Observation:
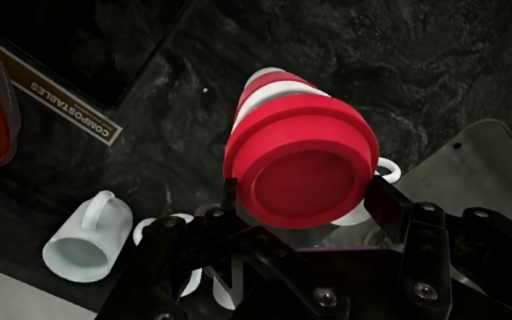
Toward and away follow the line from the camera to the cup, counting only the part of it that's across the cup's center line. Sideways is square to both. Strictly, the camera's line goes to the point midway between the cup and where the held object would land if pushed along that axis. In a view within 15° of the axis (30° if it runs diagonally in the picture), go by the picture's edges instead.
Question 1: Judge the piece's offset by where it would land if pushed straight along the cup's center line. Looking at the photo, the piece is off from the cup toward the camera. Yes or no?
Yes
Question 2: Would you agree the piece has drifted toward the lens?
Yes
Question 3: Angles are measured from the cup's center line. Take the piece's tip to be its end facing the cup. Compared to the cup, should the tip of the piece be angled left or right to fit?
Left.
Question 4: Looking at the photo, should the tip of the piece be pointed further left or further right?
It should be pointed further left.
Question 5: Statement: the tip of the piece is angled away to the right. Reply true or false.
true
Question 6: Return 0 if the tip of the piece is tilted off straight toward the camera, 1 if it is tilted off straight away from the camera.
0
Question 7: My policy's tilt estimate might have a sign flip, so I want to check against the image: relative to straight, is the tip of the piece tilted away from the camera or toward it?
The tip is tilted toward the camera.
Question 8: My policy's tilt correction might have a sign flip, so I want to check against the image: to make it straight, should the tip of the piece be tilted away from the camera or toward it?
The tip should be tilted away from the camera.
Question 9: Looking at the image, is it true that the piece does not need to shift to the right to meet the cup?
Yes
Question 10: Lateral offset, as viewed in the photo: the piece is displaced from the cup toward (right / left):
Right
